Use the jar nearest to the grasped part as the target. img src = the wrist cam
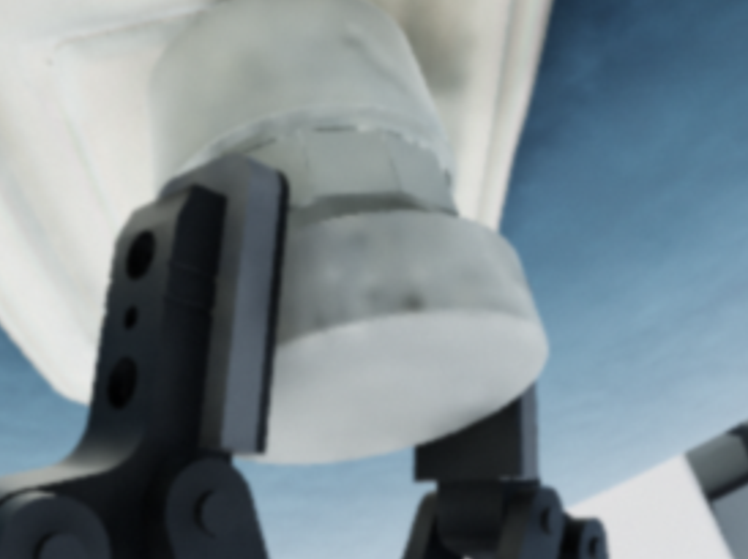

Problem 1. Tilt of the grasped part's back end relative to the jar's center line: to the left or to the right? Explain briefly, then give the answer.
Leading end at (351,310)
10 mm back along its center line: (364,367)
If it were straight, that would be at (367,367)
The difference has a component of 2.2 px to the left
At about 6.68 px/mm, that's 2.2 / 6.68 = 0.3 mm
Its back end leans asin(0.3 / 10) = 2° that way, so its leading end points to the right
Answer: Left
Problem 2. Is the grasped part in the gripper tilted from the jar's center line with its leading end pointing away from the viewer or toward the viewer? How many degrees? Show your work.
If it were straight, the grasped part would be seen about 62° from end-on
It's seen about 63° from end-on
Its back end leans 63 - 62 = 1° away from the viewer, so its leading end points toward the viewer
Answer: 1° toward
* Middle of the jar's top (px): (328,285)
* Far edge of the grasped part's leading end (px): (367,374)
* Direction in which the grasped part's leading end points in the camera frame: [-0.18, -0.80, 0.57]
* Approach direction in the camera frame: [-0.21, -0.79, 0.58]
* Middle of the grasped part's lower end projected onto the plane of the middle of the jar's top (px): (344,282)
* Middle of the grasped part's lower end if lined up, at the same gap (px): (335,313)
